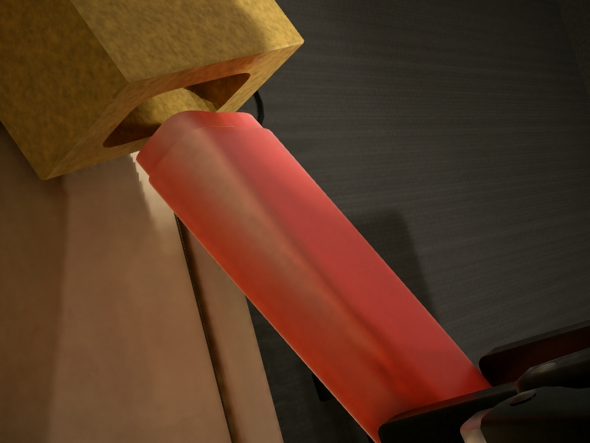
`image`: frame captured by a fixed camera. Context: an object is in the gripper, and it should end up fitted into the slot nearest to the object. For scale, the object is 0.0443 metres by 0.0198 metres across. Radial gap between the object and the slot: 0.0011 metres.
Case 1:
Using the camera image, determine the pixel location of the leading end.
(196, 136)
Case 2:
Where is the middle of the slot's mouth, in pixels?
(180, 108)
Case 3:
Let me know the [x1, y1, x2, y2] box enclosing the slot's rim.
[104, 73, 249, 147]
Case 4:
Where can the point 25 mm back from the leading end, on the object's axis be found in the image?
(260, 209)
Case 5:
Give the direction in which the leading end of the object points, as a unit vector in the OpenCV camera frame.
[-0.64, -0.73, 0.24]
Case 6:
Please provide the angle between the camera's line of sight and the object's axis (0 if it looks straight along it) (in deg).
69.1
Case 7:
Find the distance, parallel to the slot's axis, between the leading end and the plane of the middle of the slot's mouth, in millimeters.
7.7 mm
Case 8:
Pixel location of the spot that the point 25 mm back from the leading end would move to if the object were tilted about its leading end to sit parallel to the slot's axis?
(254, 217)
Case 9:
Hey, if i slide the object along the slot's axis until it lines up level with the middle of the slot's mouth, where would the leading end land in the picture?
(179, 112)
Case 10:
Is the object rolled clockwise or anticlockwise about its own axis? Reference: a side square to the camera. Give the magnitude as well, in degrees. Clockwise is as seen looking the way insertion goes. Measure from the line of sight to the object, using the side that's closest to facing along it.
23.0 degrees anticlockwise
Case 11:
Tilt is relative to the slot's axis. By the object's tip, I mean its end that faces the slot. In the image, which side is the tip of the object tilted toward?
Left
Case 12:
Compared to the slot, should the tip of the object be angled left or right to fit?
Right.
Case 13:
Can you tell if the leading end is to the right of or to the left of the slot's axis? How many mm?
0.7 mm left
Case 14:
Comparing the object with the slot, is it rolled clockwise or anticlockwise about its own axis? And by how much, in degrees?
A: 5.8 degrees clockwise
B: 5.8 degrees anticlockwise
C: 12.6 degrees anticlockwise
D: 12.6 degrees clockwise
D
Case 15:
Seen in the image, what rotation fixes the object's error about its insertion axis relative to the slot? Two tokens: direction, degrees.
anticlockwise 12.6
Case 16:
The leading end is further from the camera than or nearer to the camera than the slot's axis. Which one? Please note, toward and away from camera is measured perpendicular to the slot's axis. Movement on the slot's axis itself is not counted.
Further
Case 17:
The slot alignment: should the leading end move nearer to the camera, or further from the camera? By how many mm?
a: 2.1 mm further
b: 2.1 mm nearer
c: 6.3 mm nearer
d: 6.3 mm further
b
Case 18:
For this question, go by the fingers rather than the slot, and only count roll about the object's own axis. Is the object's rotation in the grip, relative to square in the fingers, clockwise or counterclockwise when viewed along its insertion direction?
Clockwise
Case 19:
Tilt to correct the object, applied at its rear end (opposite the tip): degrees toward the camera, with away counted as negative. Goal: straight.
-7.0°
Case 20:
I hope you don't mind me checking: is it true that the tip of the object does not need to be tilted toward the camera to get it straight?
No
